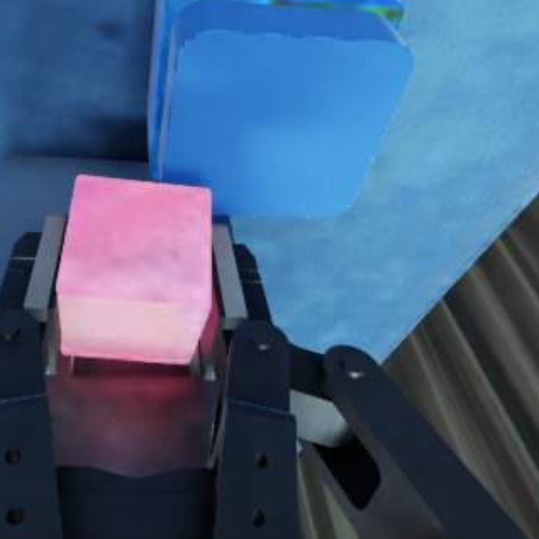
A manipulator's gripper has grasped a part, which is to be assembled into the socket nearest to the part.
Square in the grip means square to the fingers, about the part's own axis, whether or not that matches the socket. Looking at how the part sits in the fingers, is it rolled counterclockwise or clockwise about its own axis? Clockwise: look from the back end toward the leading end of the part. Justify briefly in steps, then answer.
Across its leading end, its midline runs from (70, 297) to (190, 308)
Square in the fingers, that would run from (69, 299) to (190, 305)
So it's rolled about 3° clockwise
Final answer: Clockwise

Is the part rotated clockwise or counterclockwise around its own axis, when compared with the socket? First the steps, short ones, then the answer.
Across its leading end, its midline runs from (70, 297) to (190, 308)
Matched to the socket, that would run from (69, 301) to (190, 304)
So it's rolled about 4° clockwise
Final answer: Clockwise

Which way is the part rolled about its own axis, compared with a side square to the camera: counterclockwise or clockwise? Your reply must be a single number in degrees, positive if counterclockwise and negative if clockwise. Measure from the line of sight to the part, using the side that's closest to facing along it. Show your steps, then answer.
Across its leading end, its midline runs from (70, 297) to (190, 308)
Square to the camera, that would run from (70, 295) to (190, 310)
So it's rolled about 2° counterclockwise
Final answer: 2

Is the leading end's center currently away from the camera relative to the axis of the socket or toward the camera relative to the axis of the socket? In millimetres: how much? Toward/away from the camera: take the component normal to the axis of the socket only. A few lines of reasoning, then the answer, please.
Leading end at (130, 302), socket at (135, 320)
Gap along the axis ≈ 8.5 mm
Pushed straight in, it lands at (128, 319)
Its miss has a component of 0.4 px away from the camera
Scale that way ≈ 2.78 px/mm
Offset = 0.4 / 2.78 = 0.1 mm
Final answer: 0.1 mm away

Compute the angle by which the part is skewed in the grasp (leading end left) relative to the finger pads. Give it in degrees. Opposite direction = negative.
0

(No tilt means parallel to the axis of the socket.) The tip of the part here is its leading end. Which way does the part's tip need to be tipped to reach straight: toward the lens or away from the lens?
Toward the lens, by 10°.

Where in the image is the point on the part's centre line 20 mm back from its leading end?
(135, 268)

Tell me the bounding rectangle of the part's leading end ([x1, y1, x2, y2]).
[60, 245, 191, 366]

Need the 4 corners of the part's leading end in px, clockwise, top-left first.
(78, 245), (191, 256), (189, 366), (60, 355)

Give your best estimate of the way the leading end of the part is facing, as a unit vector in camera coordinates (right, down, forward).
[-0.12, 0.59, 0.80]

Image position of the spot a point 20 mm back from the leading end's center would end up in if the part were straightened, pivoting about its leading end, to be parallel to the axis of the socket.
(136, 258)

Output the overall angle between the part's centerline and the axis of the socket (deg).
10
